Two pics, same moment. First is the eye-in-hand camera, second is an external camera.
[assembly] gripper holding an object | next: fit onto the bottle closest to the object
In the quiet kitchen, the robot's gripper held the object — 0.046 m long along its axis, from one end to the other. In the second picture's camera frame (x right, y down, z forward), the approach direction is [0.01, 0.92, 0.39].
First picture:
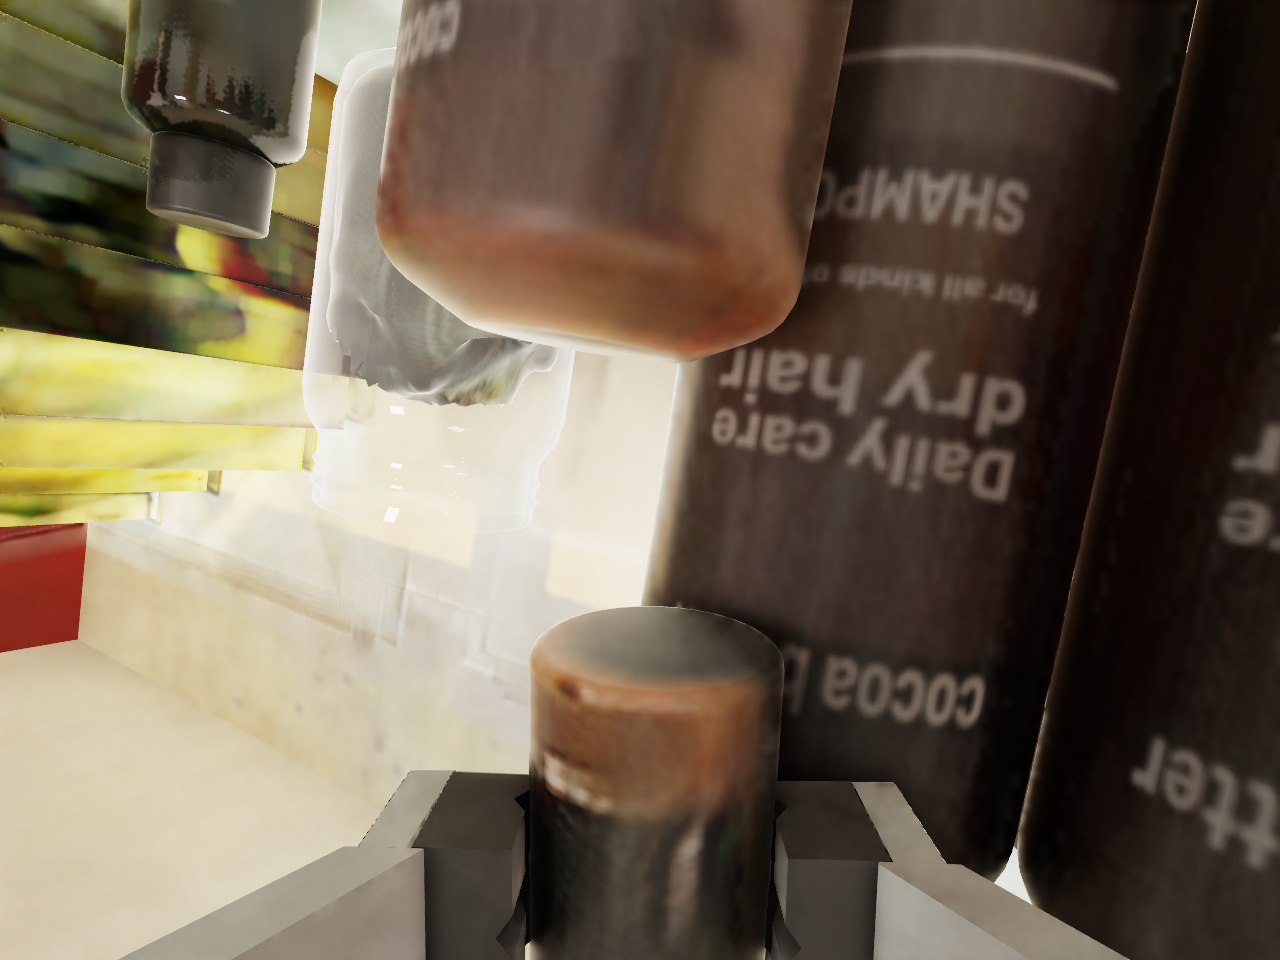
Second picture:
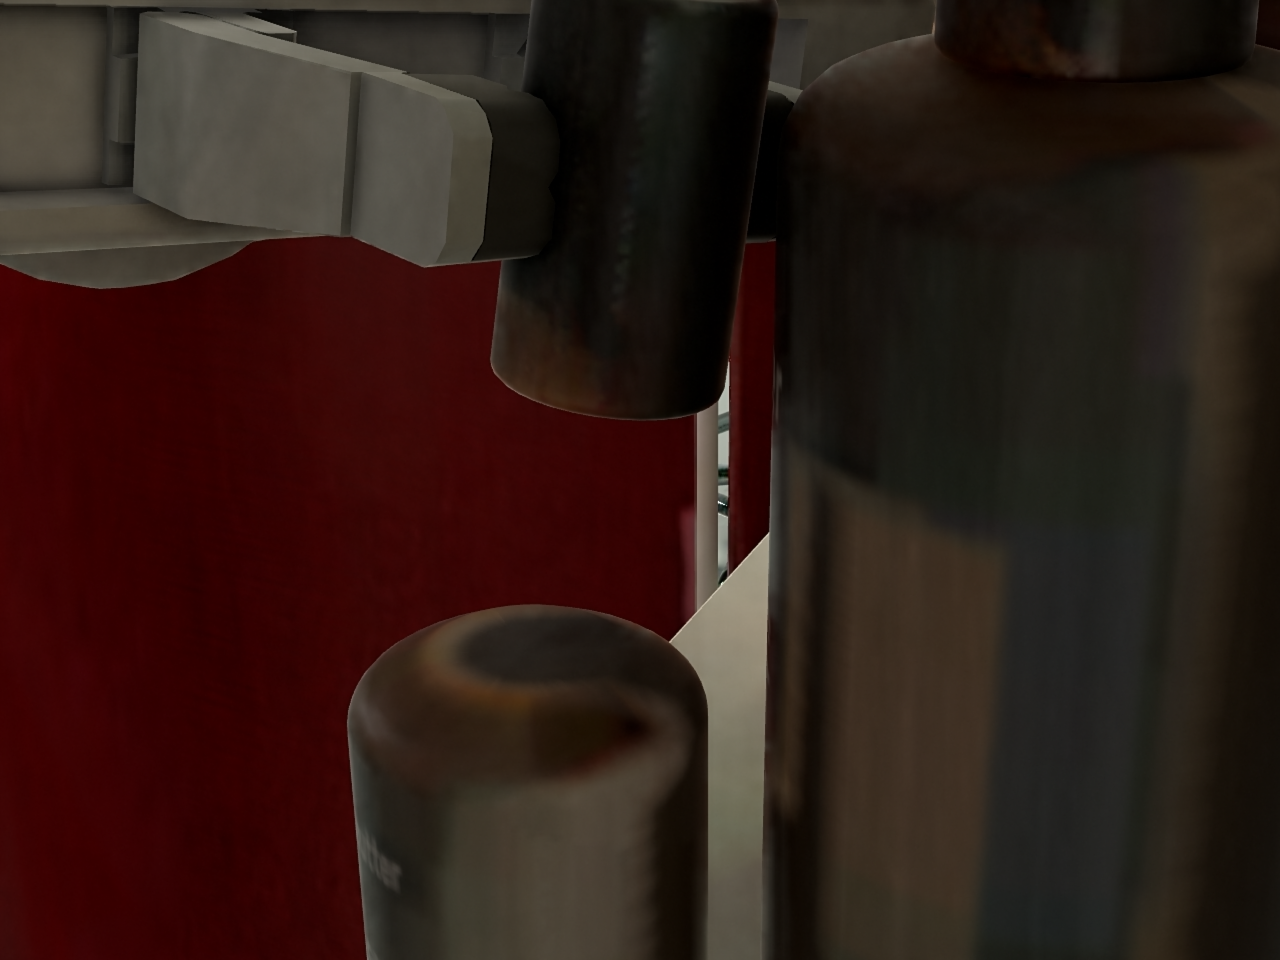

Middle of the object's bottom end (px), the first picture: (656, 642)
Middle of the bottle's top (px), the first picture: (581, 344)
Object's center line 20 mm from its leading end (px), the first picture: (651, 812)
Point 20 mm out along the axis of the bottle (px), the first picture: (554, 531)
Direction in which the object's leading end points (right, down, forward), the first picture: [0.03, -0.99, -0.15]
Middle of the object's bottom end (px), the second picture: (606, 382)
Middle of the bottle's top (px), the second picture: (527, 648)
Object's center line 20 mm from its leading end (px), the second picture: (628, 215)
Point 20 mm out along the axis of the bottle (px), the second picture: (522, 492)
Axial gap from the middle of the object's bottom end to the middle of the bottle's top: 30.1 mm
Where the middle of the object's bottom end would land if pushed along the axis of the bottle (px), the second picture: (609, 615)
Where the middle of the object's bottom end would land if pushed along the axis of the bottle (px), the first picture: (702, 363)
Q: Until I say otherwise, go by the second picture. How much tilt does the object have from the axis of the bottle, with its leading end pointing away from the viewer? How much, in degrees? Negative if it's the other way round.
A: -1
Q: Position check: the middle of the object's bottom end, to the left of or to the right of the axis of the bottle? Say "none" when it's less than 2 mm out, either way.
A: Right
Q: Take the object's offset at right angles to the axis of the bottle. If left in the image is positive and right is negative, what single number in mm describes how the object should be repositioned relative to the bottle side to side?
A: +10.0 mm
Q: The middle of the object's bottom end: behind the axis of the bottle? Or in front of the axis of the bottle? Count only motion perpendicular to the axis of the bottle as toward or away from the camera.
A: Behind
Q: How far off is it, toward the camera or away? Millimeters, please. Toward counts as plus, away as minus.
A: -8.0 mm
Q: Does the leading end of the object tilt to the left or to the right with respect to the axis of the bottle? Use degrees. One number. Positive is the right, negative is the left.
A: -8
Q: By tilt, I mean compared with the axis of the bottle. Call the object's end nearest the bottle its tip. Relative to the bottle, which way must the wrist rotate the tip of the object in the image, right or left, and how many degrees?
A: Right, 8 degrees
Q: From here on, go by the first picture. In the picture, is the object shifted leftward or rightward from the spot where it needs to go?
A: It's shifted rightward.
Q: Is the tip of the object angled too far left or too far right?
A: Too far left
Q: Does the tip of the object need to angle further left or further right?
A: Further right
